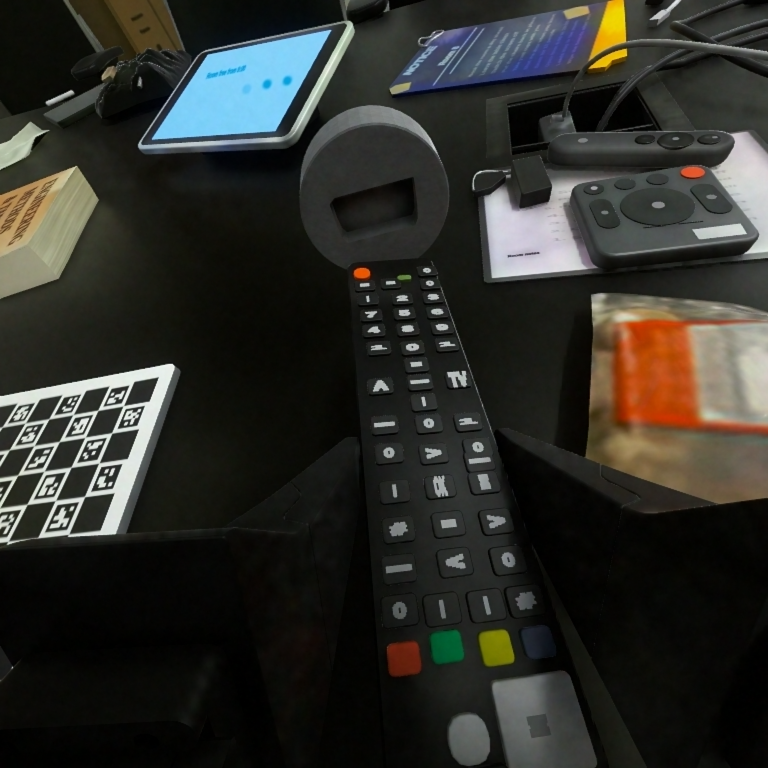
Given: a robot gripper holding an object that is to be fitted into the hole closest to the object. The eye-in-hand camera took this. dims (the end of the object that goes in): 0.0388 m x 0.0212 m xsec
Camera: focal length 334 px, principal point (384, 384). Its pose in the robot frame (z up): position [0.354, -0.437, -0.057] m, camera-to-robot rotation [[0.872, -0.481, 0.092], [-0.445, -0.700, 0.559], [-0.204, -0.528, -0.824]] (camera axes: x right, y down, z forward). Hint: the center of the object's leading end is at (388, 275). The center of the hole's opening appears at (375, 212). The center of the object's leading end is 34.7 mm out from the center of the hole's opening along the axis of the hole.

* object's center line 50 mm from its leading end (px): (404, 357)
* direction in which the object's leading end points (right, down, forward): [-0.12, -0.82, 0.56]
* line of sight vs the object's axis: 38°
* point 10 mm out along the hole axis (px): (378, 223)
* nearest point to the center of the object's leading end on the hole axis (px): (383, 254)
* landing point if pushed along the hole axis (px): (380, 233)
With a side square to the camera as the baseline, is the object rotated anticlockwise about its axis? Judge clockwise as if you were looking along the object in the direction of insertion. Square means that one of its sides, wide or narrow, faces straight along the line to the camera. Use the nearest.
no
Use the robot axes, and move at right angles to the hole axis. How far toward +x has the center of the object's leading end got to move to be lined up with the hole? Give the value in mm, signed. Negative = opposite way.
0.0
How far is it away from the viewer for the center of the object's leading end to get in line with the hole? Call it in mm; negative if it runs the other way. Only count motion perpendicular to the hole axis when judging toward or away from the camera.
-11.9
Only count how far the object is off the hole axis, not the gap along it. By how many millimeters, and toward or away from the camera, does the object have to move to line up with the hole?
11.9 mm toward the camera.
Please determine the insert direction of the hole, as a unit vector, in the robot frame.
[0.35, 0.94, 0.00]
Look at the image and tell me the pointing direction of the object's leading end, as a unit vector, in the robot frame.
[0.34, 0.94, 0.00]
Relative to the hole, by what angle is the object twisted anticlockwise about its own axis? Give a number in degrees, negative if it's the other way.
-12
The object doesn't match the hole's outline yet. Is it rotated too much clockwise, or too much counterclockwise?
It's rotated too much clockwise.
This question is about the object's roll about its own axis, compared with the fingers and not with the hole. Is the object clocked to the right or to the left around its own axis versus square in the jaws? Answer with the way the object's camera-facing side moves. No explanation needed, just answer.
right
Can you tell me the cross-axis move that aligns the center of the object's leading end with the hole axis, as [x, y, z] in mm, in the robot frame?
[0.0, 0.0, 11.9]
